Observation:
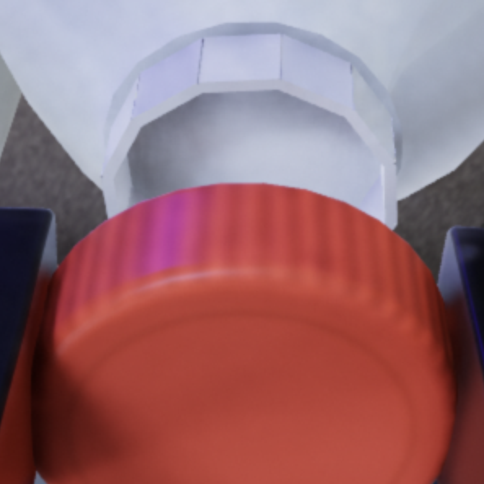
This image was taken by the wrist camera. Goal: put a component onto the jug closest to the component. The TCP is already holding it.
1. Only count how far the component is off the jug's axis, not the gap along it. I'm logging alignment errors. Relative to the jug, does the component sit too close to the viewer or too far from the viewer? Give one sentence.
It sits too close to the viewer.
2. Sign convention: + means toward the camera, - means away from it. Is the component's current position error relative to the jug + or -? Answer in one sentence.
The error is +.
